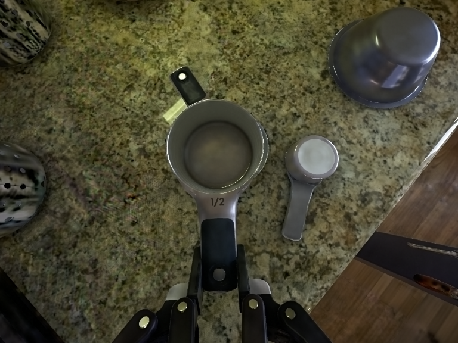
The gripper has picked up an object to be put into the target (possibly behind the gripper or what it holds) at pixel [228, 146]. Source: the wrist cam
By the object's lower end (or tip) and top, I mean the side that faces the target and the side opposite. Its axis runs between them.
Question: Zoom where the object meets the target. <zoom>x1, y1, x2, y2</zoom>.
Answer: <zoom>120, 70, 300, 250</zoom>
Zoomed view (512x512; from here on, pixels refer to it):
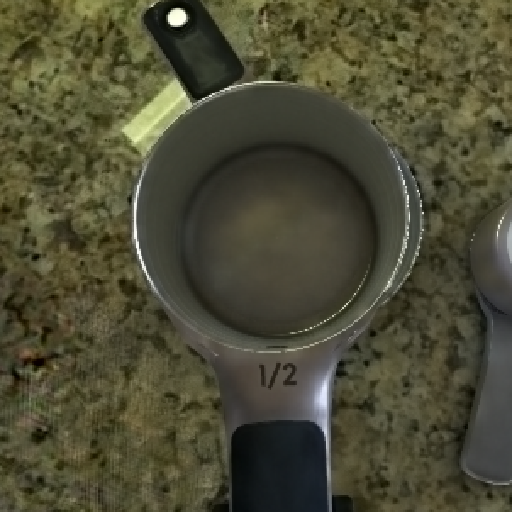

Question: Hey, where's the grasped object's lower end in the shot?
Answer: (278, 239)

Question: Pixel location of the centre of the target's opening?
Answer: (307, 217)

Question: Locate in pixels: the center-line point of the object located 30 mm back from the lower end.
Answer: (271, 218)

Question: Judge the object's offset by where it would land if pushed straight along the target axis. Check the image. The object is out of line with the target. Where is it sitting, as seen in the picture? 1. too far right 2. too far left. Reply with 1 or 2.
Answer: 2

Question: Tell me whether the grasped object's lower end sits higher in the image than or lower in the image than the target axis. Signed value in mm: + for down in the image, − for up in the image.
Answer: +14.5

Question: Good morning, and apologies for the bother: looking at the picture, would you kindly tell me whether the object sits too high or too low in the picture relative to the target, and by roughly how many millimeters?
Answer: Too low, by 14.5 mm

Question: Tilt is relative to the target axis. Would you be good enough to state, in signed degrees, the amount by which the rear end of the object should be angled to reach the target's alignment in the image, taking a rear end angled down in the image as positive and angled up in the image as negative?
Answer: -3°
